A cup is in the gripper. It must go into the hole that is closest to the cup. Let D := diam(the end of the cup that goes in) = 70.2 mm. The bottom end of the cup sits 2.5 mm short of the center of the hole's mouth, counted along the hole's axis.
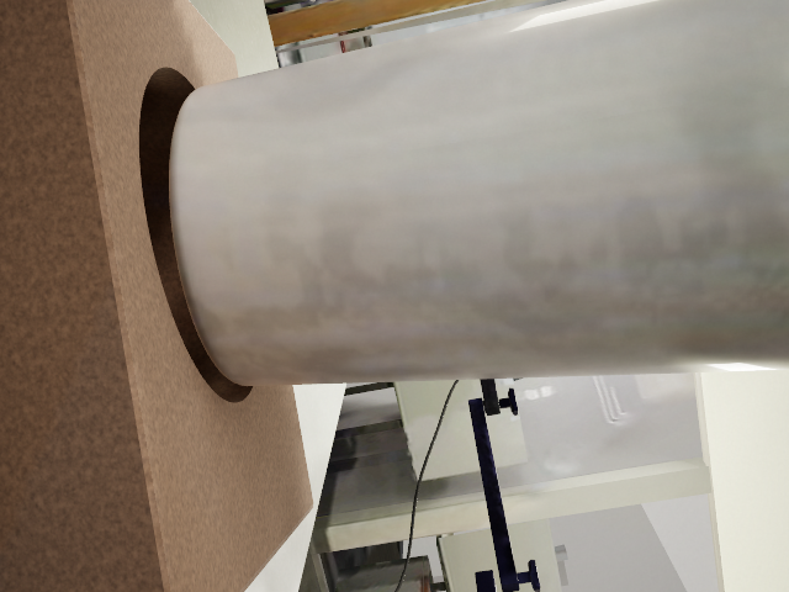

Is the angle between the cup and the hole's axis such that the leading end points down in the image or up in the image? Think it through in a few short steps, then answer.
Leading end at (223,239)
50 mm back along its center line: (448,210)
If it were straight, that would be at (446,195)
The difference has a component of 15.0 px down in the image
At about 4.67 px/mm, that's 15.0 / 4.67 = 3.2 mm
Its back end leans asin(3.2 / 50) = 4° that way, so its leading end points up in the image
Answer: up
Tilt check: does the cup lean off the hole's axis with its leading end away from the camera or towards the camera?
away
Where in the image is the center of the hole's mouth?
(211,237)
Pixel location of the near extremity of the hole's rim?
(152,247)
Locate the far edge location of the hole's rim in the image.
(249,229)
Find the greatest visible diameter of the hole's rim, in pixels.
342
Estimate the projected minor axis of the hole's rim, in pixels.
99
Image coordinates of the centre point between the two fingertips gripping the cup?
(772,195)
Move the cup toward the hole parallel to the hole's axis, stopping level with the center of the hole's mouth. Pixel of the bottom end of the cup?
(212,241)
